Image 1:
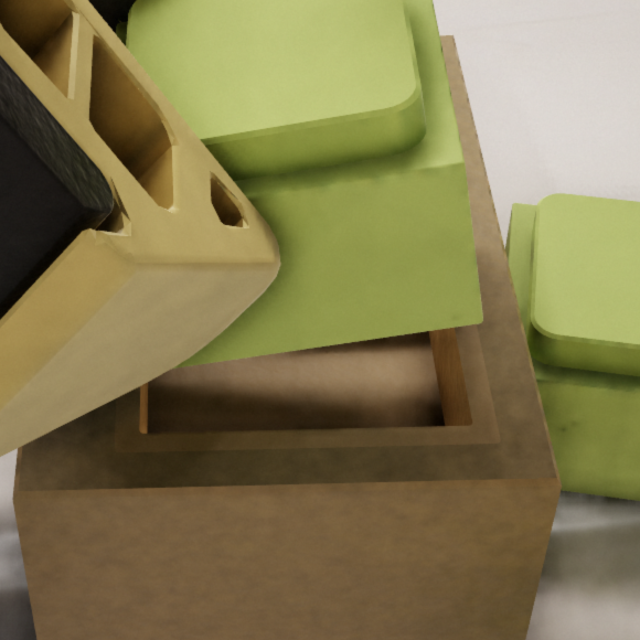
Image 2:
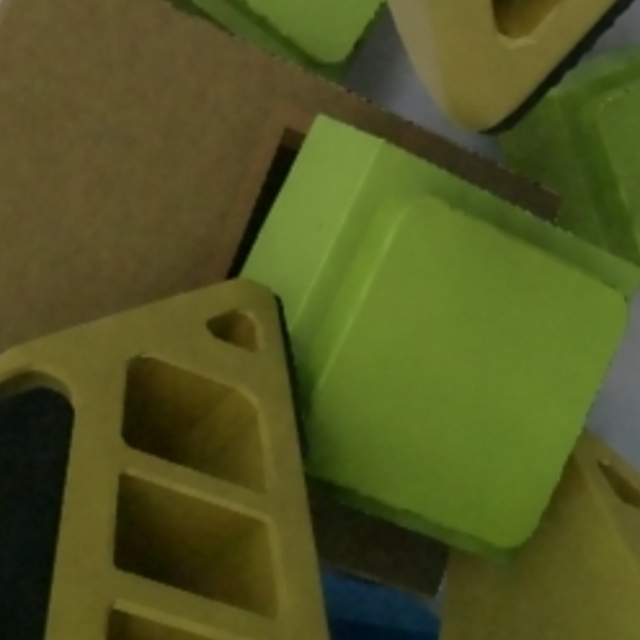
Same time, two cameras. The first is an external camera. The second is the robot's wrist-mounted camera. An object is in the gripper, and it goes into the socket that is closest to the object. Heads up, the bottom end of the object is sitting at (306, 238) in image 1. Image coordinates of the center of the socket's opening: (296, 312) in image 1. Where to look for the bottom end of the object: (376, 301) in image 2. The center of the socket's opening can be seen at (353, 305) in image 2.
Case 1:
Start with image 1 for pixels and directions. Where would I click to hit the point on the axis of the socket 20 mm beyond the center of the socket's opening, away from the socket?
(301, 162)
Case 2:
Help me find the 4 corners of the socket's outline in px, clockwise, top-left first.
(144, 215), (431, 209), (473, 425), (139, 433)
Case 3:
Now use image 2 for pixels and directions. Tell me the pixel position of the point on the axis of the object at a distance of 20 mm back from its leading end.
(452, 363)
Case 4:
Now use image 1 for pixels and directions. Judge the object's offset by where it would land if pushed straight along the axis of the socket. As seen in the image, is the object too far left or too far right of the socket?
Too far right
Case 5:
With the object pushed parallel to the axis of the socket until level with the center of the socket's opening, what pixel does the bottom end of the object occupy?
(304, 301)
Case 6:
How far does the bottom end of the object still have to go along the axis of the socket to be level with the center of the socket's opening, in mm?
8.8 mm
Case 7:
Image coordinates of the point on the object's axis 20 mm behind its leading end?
(271, 77)
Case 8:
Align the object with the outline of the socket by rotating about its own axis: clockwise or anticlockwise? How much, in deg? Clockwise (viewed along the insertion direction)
Anticlockwise, 1°
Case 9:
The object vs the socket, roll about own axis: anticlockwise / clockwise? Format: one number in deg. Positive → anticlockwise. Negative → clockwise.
-1
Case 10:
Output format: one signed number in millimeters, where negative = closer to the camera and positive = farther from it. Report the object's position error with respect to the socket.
1.8
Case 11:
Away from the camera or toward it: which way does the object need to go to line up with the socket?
toward
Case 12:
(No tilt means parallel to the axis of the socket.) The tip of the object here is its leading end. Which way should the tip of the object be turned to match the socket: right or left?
Left
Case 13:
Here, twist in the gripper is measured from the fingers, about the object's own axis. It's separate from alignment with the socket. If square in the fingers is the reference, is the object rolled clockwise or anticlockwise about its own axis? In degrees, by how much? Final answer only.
Clockwise, 1°
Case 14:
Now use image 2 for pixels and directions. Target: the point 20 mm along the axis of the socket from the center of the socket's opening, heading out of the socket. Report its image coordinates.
(436, 328)
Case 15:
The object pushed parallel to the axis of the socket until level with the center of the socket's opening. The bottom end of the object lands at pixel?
(343, 293)
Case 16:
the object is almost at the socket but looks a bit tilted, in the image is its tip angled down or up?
its tip is angled up.
